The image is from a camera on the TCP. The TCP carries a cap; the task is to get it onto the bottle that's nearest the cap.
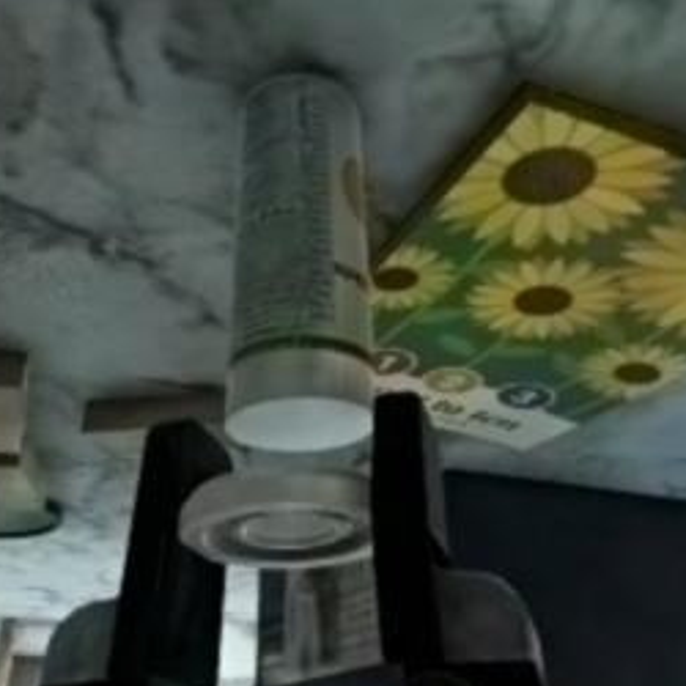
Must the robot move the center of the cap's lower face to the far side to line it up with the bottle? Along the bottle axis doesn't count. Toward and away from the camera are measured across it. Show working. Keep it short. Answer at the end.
Leading end at (290, 500), bottle at (301, 427)
Gap along the axis ≈ 18.4 mm
Pushed straight on, it lands at (291, 390)
Its miss has a component of 37.0 px to the near side
Scale that way ≈ 2.07 px/mm
Offset = 37.0 / 2.07 = 17.9 mm
=> Yes

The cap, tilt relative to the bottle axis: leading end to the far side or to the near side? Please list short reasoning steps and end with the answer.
If it were straight, the cap would be seen about 75° from end-on
It's seen about 71° from end-on
Its rear end leans 75 - 71 = 4° to the near side, so its leading end points to the far side
=> Far side
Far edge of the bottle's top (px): (301, 452)
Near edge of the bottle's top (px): (302, 397)
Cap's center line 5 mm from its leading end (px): (290, 533)
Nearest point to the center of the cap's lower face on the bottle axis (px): (301, 529)
